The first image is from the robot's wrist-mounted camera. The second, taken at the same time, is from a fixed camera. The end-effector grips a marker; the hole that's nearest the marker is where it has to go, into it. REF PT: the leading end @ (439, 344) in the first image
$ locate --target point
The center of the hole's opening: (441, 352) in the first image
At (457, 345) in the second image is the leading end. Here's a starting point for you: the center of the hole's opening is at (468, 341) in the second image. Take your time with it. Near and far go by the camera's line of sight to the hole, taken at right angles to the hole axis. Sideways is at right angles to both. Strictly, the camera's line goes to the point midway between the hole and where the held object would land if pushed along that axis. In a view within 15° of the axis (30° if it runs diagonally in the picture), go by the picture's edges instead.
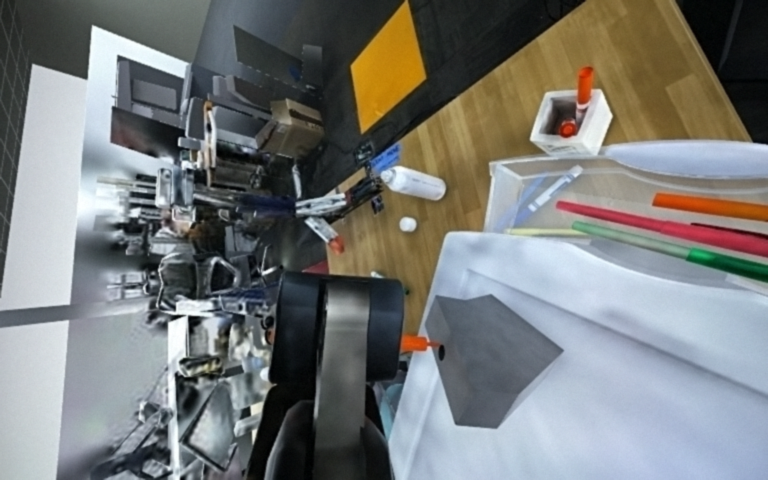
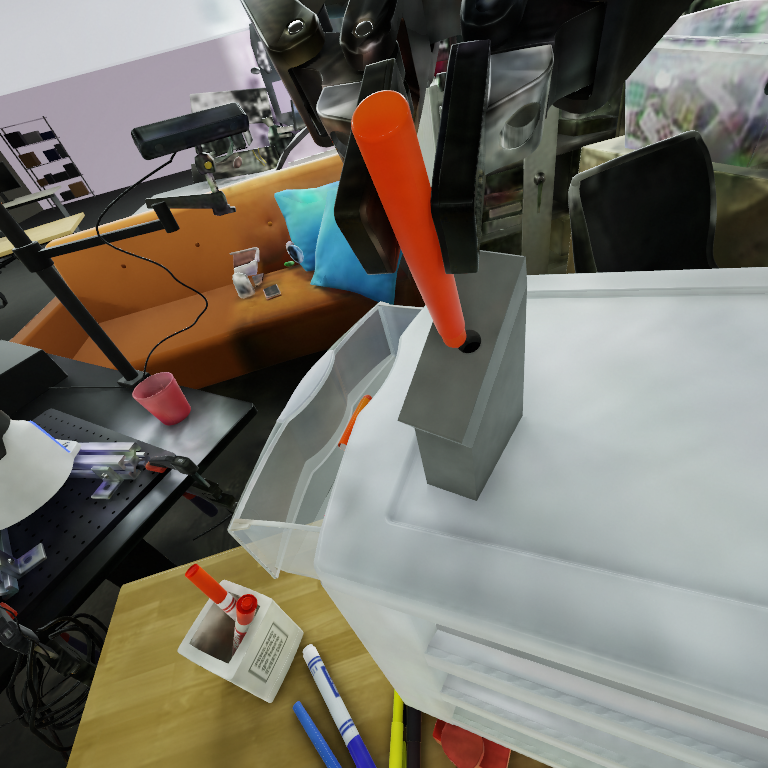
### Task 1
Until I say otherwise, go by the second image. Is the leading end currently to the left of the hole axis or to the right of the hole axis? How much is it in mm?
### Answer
4.2 mm left
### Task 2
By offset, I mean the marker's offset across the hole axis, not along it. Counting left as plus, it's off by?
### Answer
4.2 mm
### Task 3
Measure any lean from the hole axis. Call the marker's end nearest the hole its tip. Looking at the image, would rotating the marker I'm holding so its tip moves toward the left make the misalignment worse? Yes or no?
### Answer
Yes
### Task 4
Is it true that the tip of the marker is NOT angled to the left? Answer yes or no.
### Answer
no
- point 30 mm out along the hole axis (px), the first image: (394, 346)
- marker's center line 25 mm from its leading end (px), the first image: (400, 342)
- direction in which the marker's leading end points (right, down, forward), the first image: [0.98, 0.12, 0.17]
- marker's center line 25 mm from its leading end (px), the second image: (448, 319)
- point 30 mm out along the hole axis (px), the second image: (452, 309)
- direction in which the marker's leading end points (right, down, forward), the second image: [0.29, 0.23, 0.93]
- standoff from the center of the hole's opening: 1.2 mm
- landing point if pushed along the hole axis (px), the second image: (458, 346)
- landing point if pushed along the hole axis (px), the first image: (441, 345)
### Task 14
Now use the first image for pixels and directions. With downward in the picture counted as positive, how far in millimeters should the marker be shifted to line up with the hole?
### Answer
+4.2 mm
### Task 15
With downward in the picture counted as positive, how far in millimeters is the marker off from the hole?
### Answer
-4.2 mm
